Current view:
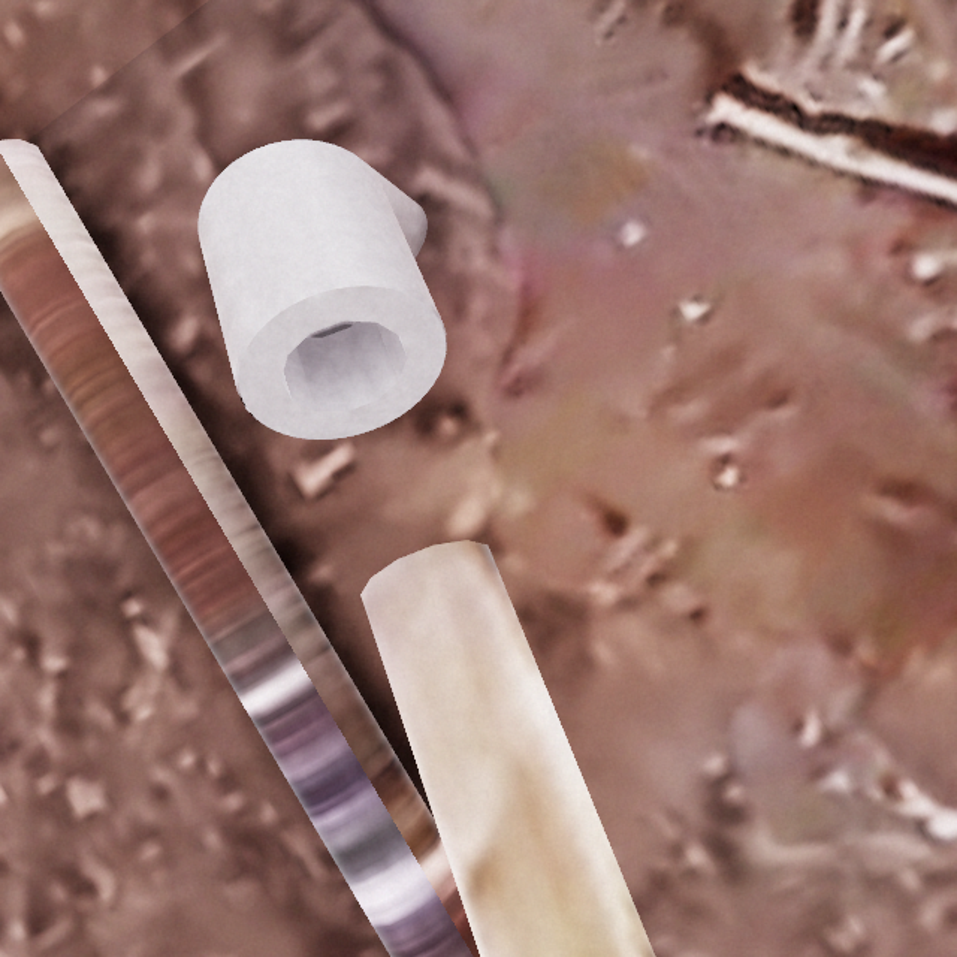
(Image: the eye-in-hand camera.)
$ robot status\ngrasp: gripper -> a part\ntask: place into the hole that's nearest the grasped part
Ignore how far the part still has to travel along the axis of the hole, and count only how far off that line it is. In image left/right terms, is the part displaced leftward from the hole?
No

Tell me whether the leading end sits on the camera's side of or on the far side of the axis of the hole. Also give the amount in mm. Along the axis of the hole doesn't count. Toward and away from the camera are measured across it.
far side, 2.4 mm

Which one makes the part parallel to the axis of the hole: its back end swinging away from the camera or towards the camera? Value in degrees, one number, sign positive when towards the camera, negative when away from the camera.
8

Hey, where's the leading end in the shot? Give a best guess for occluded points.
(427, 575)

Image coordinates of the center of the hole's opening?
(345, 368)

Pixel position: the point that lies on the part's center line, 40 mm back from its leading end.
(539, 879)

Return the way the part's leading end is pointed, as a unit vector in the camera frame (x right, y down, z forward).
[-0.35, -0.83, 0.44]

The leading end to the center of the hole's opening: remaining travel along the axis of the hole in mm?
37.8 mm

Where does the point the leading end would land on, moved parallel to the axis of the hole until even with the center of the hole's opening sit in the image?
(356, 376)

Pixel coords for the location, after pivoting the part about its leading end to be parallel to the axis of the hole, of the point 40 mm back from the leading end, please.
(533, 874)
